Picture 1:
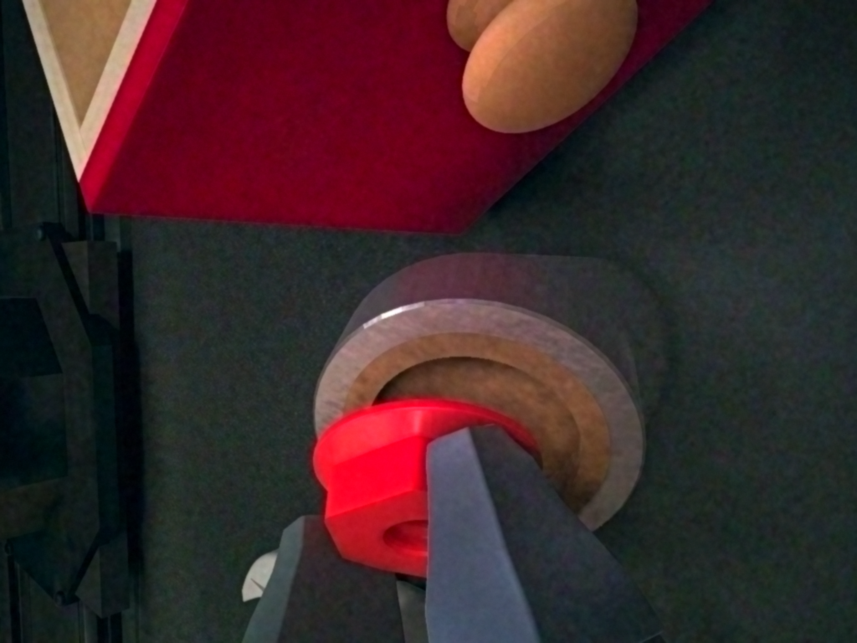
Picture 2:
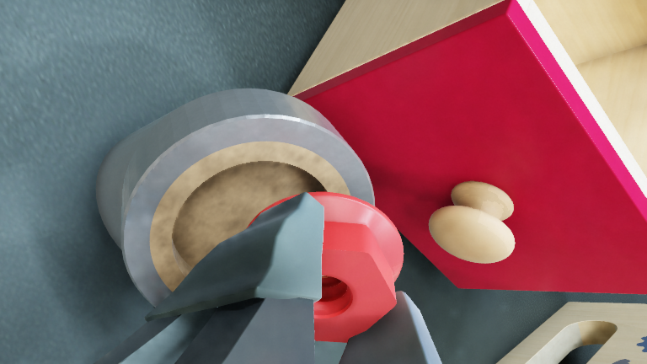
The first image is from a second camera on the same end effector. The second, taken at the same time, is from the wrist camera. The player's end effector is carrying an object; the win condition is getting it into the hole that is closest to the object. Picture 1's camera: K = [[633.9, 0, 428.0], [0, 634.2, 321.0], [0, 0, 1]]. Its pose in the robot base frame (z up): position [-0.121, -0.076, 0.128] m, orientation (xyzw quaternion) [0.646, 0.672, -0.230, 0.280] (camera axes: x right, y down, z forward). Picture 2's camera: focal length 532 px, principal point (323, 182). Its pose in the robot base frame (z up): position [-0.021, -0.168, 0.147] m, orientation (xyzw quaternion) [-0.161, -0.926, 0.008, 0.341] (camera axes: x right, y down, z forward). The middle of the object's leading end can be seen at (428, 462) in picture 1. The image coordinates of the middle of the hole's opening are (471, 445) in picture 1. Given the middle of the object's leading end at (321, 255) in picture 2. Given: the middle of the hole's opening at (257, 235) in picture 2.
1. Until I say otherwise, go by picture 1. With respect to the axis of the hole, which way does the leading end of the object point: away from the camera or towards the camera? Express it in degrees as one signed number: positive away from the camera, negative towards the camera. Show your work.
Leading end at (428, 462)
10 mm back along its center line: (427, 523)
If it were straight, that would be at (415, 511)
The difference has a component of 11.8 px away from the camera
At about 4.61 px/mm, that's 11.8 / 4.61 = 2.6 mm
Its tail end leans asin(2.6 / 10) = 15° that way, so its leading end points towards the camera
Final answer: -15
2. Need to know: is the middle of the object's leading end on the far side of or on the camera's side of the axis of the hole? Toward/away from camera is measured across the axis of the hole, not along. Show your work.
Picture 1: leading end at (428, 462), hole at (471, 445)
Picture 2: leading end at (321, 255), hole at (257, 235)
Let g be the gap along the axis, d the offset away from picture 1's camera, and s the offset to the right in picture 1
s ≈ -6.6 mm
In picture 1 it looks 4.0 mm out along the axis: 0.68 g + 0.73 d + 0.03 s = 4.0
In picture 2 it looks 9.0 mm out along the axis: 0.58 g - 0.4 d + 0.71 s = 9.0
Solving: g = 16.8 mm, d = -9.9 mm
Final answer: camera's side
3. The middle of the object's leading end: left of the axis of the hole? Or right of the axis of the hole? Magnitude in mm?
left, 6.6 mm
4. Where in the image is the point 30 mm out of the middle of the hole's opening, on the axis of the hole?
(445, 583)
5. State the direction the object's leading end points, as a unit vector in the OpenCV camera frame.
[0.02, -0.74, 0.67]
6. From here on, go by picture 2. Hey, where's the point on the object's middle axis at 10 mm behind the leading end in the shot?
(321, 288)
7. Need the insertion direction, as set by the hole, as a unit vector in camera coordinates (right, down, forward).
[-0.30, -0.47, 0.83]
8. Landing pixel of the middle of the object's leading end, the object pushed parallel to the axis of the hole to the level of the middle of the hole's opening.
(301, 215)
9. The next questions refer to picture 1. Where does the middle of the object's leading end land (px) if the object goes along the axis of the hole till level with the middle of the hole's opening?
(445, 397)
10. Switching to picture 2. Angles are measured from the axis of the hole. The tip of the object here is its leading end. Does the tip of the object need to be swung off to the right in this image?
No.
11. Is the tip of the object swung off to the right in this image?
Yes.
